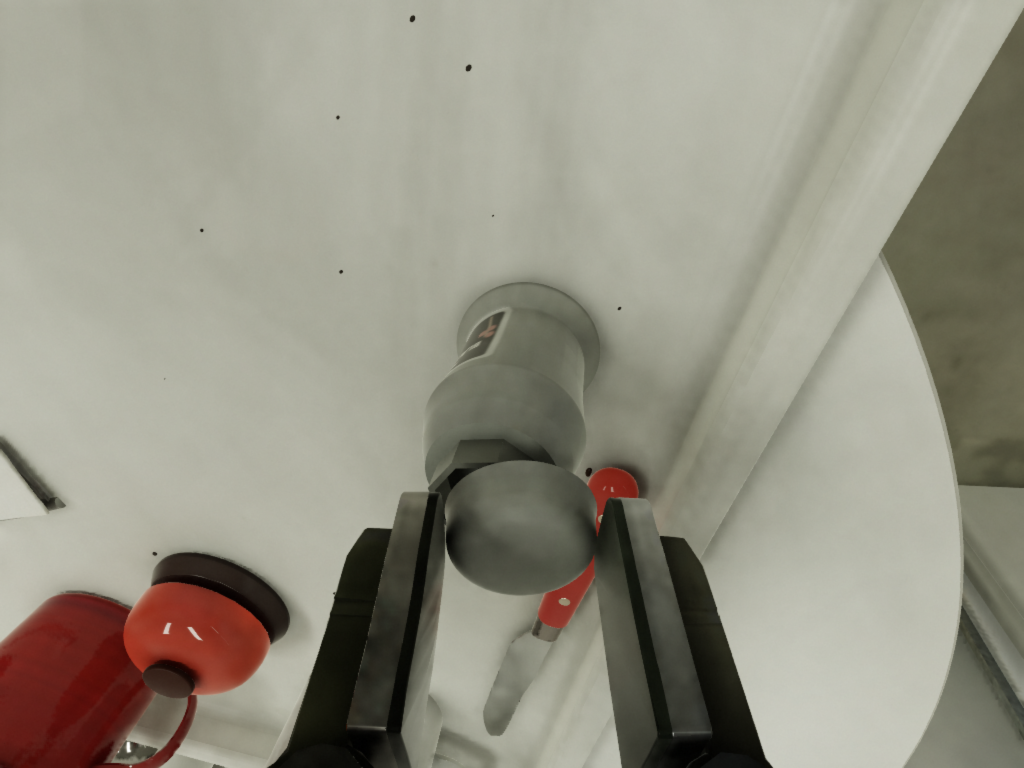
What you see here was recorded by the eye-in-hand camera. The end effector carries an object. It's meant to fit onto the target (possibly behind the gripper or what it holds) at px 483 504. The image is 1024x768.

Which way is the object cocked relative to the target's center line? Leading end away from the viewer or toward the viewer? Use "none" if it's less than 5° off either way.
none
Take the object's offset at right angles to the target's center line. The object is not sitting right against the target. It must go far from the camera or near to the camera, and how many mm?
Far from the camera, by 3.2 mm.
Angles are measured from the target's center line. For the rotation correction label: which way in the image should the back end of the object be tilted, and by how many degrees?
Left, 10°
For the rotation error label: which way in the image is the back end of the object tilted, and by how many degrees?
Right, 10°
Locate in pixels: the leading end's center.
(520,514)
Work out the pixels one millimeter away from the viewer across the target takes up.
3.4
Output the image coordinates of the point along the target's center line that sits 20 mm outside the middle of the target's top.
(460,587)
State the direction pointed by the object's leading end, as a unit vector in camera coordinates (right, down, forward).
[0.00, -0.60, 0.80]
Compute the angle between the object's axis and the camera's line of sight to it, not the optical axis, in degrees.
51°
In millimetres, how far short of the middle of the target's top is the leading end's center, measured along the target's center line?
3.2 mm
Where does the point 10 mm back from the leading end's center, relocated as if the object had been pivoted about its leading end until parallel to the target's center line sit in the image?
(512,555)
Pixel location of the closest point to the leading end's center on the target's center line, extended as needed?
(480,516)
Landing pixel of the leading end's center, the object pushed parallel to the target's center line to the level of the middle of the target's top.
(523,503)
